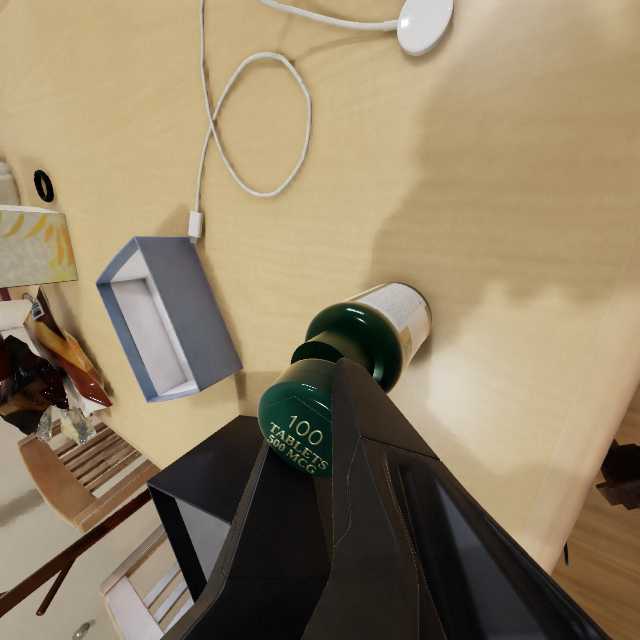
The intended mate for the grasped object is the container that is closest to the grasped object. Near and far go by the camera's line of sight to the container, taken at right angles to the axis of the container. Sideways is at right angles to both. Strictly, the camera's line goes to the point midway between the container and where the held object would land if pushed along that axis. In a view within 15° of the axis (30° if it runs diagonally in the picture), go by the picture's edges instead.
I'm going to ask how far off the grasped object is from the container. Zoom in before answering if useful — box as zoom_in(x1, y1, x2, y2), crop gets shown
zoom_in(240, 330, 410, 500)
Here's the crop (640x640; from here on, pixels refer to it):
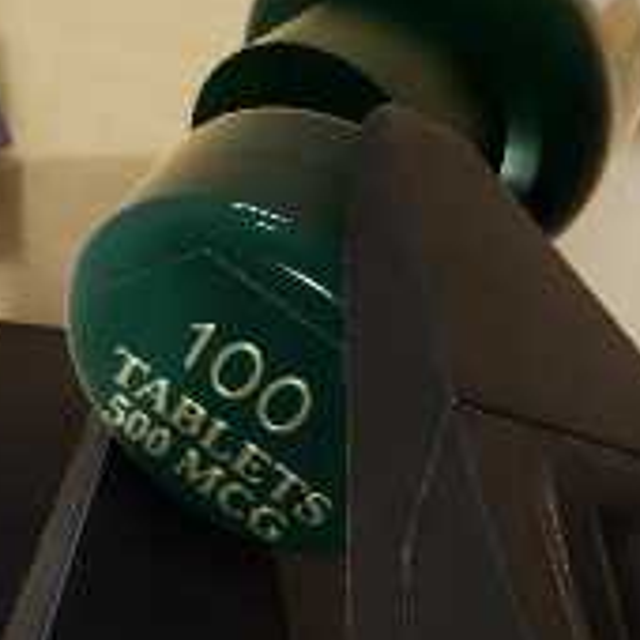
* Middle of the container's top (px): [304, 178]
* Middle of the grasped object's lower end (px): [317, 271]
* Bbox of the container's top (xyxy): [189, 42, 439, 311]
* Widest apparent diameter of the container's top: 294 px
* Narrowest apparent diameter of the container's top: 218 px
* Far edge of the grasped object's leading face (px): [221, 355]
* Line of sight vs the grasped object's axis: 45°
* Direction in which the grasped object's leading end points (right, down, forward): [0.38, -0.37, 0.85]
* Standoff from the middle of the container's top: 4.2 mm
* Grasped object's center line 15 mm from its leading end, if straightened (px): [234, 353]
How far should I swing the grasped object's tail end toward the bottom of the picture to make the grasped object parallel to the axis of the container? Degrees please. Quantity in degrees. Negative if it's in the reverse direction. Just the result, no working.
-11
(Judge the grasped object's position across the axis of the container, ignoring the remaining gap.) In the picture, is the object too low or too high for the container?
It's too low in the picture.
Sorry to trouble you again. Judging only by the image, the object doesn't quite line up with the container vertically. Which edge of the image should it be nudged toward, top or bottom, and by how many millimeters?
Top, 8.0 mm
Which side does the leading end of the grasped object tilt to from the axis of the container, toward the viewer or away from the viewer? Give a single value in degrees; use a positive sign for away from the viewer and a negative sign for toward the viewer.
1
